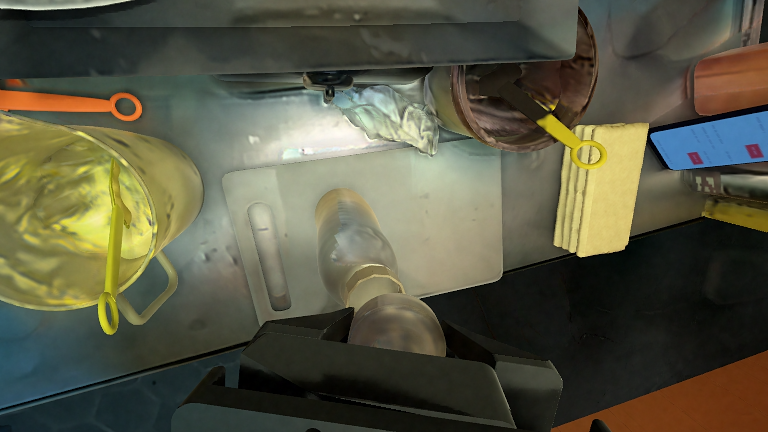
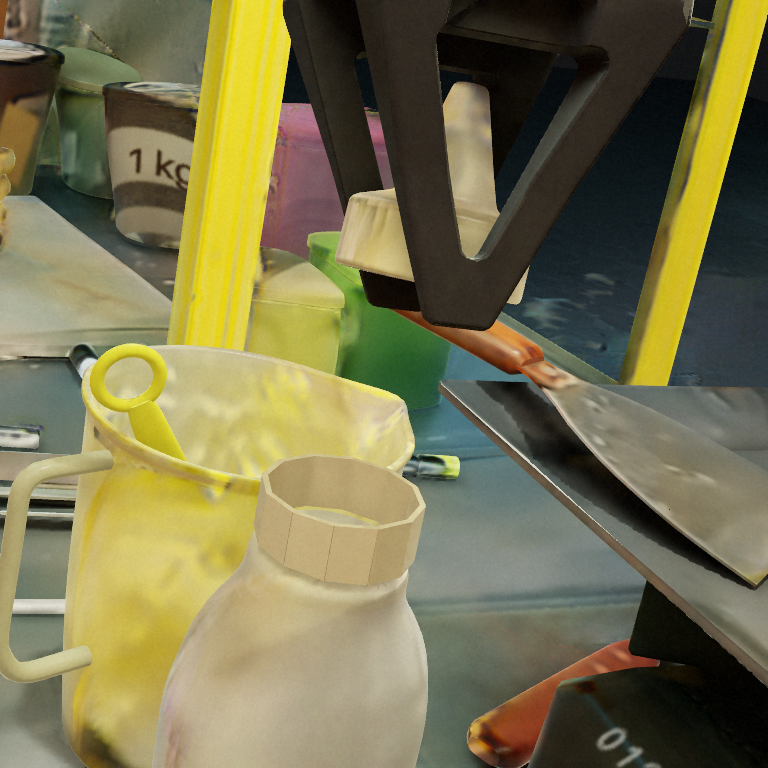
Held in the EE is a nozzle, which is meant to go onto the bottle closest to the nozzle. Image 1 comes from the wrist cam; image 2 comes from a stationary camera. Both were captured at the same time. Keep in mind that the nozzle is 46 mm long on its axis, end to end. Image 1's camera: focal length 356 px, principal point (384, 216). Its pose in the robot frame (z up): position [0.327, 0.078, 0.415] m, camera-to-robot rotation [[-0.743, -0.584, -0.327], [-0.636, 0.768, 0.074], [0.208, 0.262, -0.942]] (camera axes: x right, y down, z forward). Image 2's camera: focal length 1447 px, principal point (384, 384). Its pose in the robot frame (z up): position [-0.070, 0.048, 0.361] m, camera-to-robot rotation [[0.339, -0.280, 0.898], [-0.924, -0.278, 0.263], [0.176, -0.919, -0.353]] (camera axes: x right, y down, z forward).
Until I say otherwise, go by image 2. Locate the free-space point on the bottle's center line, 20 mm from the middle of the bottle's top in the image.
(358, 412)

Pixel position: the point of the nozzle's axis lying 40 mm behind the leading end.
(461, 111)

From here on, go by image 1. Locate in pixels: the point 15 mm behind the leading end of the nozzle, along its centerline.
(394, 349)

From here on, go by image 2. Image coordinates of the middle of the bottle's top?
(344, 489)

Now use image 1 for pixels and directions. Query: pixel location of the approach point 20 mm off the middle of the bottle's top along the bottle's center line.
(383, 319)

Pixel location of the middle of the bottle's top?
(376, 302)

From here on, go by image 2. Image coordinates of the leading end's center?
(426, 287)

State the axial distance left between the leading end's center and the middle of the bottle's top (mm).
50.9 mm

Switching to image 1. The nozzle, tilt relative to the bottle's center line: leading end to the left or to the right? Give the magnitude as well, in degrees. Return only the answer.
right, 12 deg

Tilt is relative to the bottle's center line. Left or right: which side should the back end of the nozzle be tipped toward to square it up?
Right

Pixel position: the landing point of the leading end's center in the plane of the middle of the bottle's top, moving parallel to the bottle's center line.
(375, 286)

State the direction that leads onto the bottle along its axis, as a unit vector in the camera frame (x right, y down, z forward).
[-0.21, -0.26, 0.94]

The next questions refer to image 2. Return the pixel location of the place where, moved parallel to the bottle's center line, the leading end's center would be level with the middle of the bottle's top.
(387, 488)

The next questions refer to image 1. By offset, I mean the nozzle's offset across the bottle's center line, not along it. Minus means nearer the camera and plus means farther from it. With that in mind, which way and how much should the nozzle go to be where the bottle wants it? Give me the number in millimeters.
+10.9 mm

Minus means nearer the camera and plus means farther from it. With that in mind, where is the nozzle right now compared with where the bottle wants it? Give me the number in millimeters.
-10.9 mm

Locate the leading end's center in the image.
(395, 333)

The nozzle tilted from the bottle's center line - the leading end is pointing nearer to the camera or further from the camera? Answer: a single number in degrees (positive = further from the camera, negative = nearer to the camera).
12

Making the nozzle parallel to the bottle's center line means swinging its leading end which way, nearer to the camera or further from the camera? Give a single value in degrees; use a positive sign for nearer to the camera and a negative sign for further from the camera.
12
